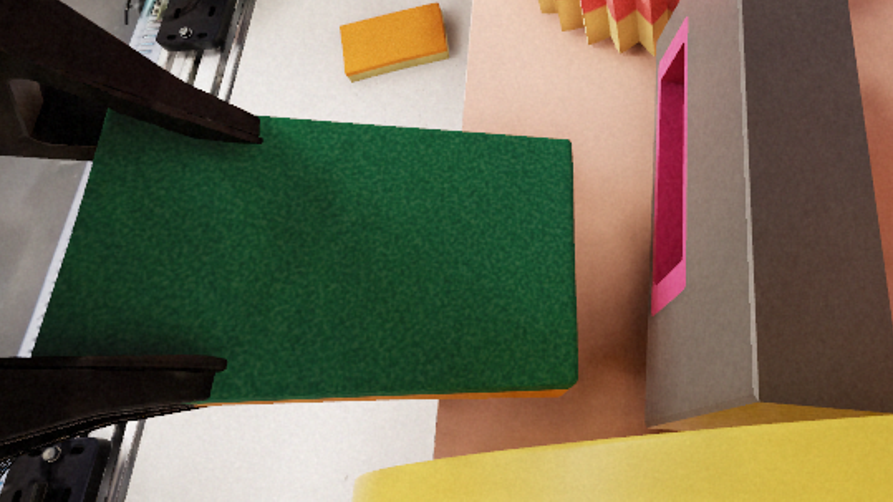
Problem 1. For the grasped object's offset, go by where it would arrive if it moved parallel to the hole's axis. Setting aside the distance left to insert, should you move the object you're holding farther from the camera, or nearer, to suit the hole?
Nearer
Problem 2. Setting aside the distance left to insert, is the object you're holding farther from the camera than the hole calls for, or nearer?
Farther
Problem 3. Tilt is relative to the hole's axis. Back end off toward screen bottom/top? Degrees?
Toward screen bottom, 6°
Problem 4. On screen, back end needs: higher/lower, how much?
Higher, 6°
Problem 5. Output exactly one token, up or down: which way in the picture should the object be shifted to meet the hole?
up
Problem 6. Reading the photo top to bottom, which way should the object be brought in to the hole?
Toward the top
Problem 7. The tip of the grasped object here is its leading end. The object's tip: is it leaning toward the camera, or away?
away
